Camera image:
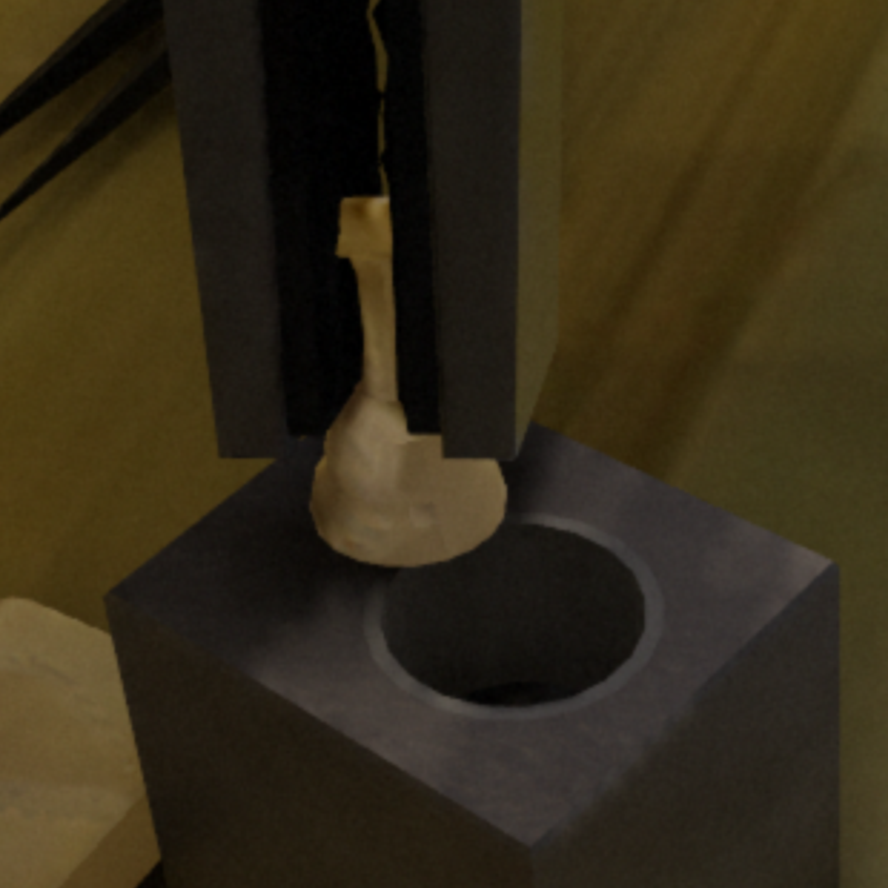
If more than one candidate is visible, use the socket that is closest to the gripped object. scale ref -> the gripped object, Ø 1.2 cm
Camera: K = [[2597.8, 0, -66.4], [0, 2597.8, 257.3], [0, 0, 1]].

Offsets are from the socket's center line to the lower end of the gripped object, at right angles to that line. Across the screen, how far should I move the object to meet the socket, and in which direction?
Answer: 5.4 mm to the right
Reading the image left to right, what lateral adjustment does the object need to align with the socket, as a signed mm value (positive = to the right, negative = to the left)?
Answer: +5.4 mm
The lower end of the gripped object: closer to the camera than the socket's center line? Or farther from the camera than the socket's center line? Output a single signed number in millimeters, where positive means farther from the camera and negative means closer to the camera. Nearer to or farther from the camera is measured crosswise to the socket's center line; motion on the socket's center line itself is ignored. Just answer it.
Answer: +9.3
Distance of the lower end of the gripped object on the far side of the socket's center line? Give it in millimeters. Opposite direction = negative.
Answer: +9.3
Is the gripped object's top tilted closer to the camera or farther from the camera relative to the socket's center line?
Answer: farther
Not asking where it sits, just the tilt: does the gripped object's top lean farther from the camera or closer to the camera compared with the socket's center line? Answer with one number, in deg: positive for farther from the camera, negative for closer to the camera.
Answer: +5
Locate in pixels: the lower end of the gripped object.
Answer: [408, 507]
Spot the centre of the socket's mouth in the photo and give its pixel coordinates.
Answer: [511, 611]
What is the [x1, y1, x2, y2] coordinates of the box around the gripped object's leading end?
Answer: [312, 451, 506, 567]
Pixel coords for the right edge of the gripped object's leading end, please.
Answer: [507, 498]
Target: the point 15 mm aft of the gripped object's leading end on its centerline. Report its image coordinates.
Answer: [385, 306]
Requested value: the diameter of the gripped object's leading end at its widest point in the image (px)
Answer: 194
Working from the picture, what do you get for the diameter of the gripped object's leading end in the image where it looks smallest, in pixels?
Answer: 115
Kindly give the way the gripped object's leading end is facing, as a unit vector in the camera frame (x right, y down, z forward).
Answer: [0.18, 0.85, 0.49]
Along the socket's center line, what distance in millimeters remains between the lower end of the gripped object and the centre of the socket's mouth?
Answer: 0.8 mm
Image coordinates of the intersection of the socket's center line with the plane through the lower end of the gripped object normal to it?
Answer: [510, 602]
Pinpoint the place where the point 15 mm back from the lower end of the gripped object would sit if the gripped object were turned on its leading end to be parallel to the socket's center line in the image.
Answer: [384, 319]
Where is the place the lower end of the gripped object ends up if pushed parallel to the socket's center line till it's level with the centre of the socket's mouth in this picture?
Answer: [409, 516]
